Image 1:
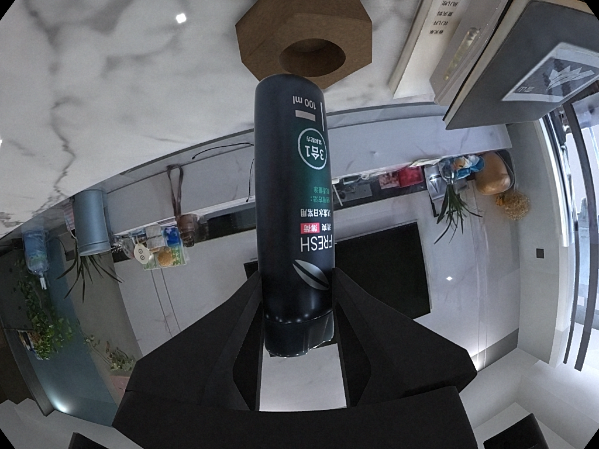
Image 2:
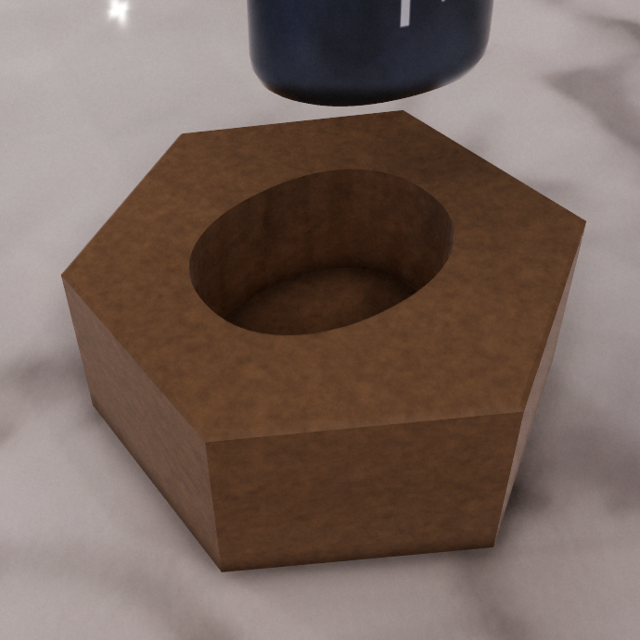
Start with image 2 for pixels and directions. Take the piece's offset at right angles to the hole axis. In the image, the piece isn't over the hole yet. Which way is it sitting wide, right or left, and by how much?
Right, 6.4 mm
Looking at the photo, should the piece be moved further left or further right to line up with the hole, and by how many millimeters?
Further left, 6.4 mm
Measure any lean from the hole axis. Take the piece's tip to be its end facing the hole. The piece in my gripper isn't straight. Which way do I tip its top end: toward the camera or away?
Toward the camera.
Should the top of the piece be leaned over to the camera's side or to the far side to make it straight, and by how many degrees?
To the camera's side, 11 degrees.
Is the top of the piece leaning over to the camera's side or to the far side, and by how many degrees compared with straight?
To the far side, 11 degrees.
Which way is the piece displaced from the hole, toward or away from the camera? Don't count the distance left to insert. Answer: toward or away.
away
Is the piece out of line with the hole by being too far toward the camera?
No
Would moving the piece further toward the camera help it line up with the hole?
Yes
